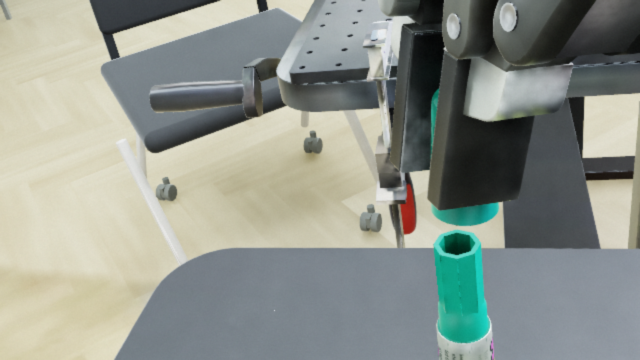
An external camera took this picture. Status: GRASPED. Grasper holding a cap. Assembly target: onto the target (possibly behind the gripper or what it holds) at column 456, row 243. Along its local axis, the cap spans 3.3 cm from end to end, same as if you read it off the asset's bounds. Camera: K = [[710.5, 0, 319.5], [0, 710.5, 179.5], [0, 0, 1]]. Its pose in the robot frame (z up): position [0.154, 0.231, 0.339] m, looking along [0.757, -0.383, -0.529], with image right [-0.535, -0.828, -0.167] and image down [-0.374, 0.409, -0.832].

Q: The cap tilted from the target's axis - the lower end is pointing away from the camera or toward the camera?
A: Toward
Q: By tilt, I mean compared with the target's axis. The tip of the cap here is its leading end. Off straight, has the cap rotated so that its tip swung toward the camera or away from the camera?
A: Toward the camera
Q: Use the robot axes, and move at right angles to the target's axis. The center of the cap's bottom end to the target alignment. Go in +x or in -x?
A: +x
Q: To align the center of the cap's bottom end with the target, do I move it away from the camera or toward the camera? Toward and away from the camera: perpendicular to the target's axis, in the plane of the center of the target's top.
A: Away
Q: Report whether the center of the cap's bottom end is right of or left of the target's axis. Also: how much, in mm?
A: 2.6 mm right
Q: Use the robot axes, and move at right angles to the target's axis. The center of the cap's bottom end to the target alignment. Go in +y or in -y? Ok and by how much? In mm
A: 2.5 mm -y
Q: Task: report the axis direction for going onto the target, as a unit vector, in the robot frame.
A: [0.00, 0.00, -1.00]
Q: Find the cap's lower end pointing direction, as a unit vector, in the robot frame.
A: [-0.01, 0.07, -1.00]
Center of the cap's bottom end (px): (464, 207)
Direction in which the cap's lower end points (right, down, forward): [0.11, 0.86, 0.49]
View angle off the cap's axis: 57 deg
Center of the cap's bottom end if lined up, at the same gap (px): (452, 193)
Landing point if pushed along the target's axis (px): (467, 259)
